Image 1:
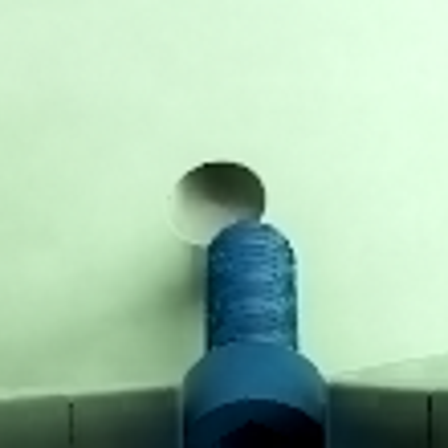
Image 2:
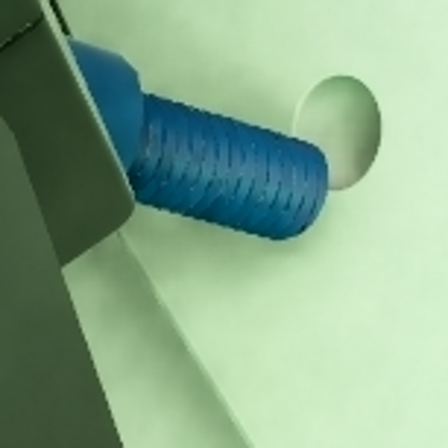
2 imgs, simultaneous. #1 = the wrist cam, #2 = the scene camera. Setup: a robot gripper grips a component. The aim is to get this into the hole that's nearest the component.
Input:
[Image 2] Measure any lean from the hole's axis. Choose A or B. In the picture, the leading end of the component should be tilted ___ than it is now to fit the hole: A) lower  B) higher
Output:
B
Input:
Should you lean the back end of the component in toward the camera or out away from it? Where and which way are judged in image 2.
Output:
toward
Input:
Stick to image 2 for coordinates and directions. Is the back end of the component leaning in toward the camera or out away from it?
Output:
away
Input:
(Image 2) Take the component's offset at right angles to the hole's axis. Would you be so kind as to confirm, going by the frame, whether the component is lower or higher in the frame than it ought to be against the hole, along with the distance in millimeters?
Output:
Lower, 5 mm
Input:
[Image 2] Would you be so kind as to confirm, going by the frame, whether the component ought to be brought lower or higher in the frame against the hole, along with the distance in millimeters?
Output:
Higher, 5 mm
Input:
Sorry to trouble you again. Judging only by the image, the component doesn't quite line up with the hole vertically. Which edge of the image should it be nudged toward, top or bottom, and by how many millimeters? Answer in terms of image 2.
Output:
Top, 5 mm
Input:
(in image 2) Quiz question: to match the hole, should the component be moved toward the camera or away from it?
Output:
Toward it
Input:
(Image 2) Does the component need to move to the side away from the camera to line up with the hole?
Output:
No
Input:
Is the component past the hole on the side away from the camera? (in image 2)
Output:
Yes
